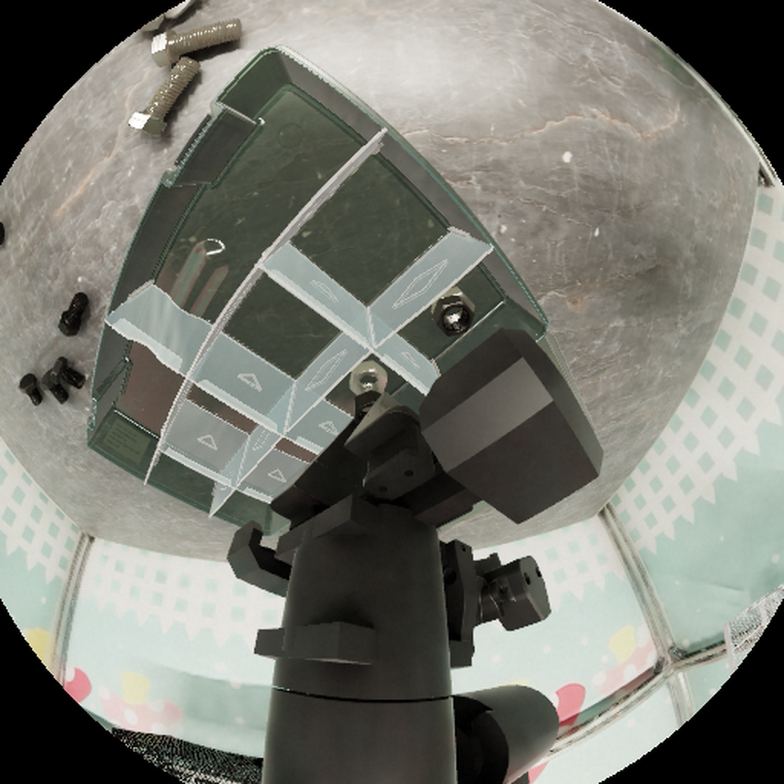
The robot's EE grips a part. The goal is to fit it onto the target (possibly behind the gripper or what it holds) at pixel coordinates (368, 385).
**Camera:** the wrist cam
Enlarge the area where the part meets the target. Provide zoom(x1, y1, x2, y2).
zoom(270, 290, 430, 450)
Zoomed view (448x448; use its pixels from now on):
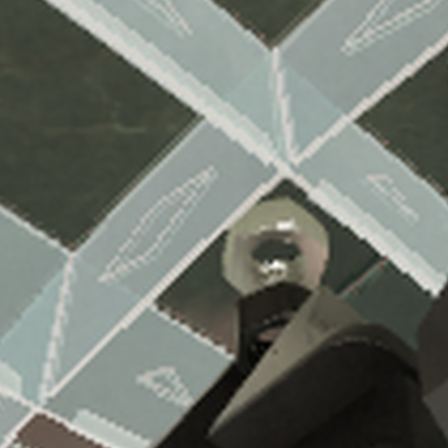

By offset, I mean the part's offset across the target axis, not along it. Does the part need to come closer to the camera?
Yes.

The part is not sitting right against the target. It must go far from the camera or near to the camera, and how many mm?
Near to the camera, by 2.1 mm.
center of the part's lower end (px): [280, 317]
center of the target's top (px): [277, 267]
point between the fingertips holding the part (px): [297, 327]
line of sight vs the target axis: 37°
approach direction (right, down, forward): [-0.12, -0.62, 0.77]
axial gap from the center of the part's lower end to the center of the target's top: 15.7 mm
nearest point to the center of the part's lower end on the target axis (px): [281, 309]
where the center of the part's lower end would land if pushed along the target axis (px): [275, 274]
